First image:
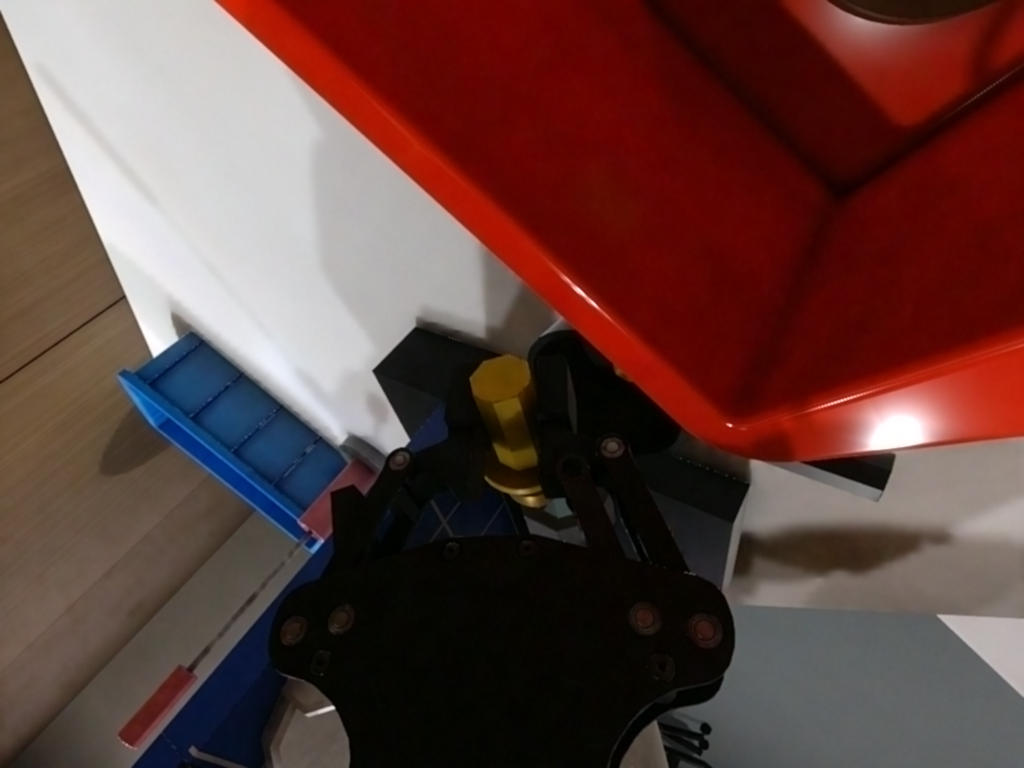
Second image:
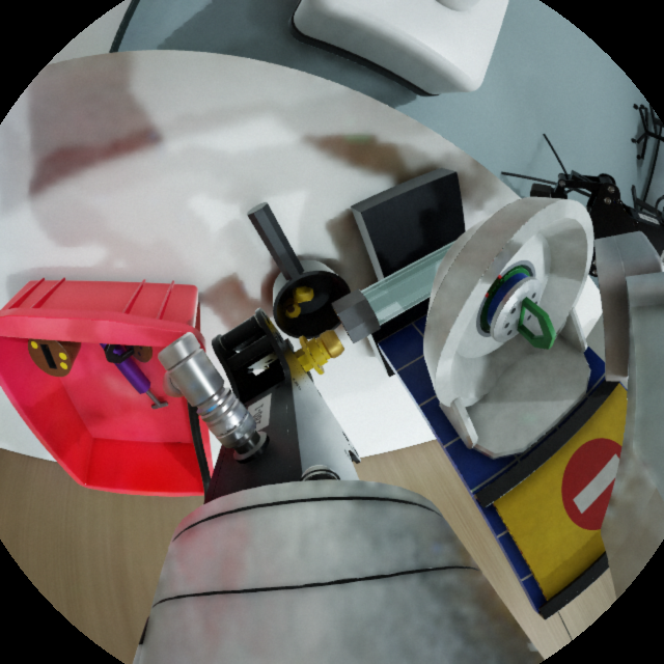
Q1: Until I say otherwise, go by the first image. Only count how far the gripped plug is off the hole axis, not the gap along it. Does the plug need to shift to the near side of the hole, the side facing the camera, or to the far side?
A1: far
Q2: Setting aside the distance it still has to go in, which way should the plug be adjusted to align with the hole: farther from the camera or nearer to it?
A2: Farther
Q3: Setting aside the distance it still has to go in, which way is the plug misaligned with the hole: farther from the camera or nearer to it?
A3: Nearer
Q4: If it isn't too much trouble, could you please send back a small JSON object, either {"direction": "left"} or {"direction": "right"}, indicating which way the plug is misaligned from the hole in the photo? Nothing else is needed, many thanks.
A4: {"direction": "left"}
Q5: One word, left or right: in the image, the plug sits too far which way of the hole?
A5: left
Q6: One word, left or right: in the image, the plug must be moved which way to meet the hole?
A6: right
